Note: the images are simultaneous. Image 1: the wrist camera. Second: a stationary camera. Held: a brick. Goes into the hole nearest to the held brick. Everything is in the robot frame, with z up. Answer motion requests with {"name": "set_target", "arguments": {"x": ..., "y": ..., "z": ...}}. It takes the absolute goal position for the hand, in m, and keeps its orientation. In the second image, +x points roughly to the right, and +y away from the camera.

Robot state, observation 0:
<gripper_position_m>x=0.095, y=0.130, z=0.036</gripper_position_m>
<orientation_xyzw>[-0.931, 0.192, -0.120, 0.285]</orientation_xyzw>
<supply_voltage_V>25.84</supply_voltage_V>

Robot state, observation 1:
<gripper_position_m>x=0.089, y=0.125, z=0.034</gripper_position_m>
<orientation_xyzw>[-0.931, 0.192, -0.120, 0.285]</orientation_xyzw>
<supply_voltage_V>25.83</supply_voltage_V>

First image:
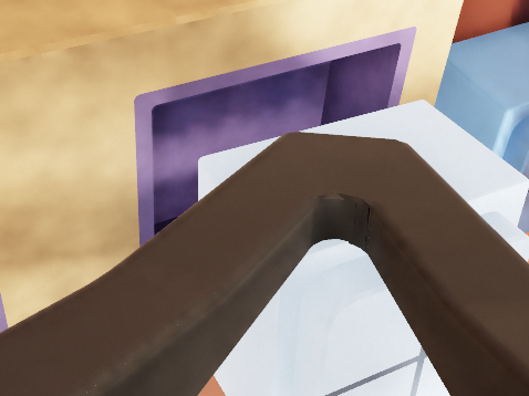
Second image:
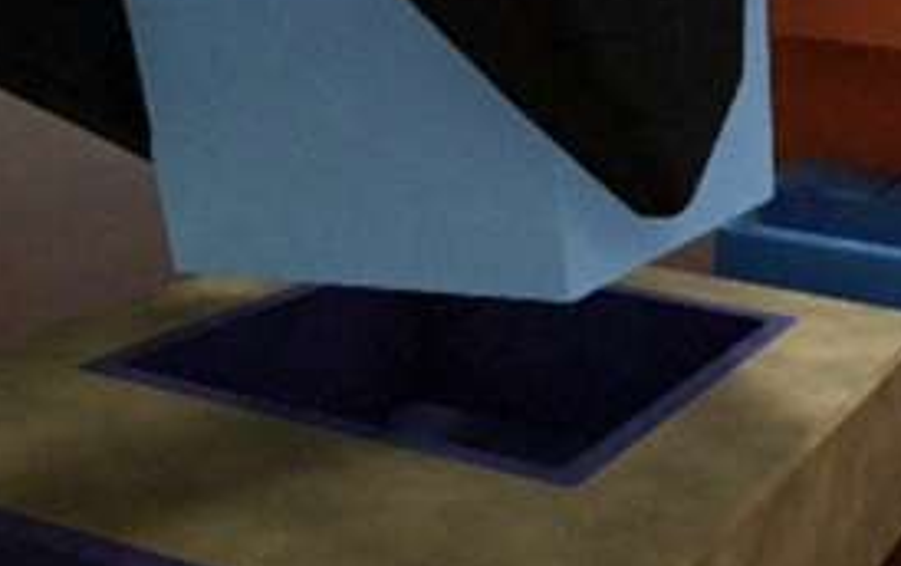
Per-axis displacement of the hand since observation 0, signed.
x=-0.006, y=-0.005, z=-0.002
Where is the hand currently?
x=0.089, y=0.125, z=0.034
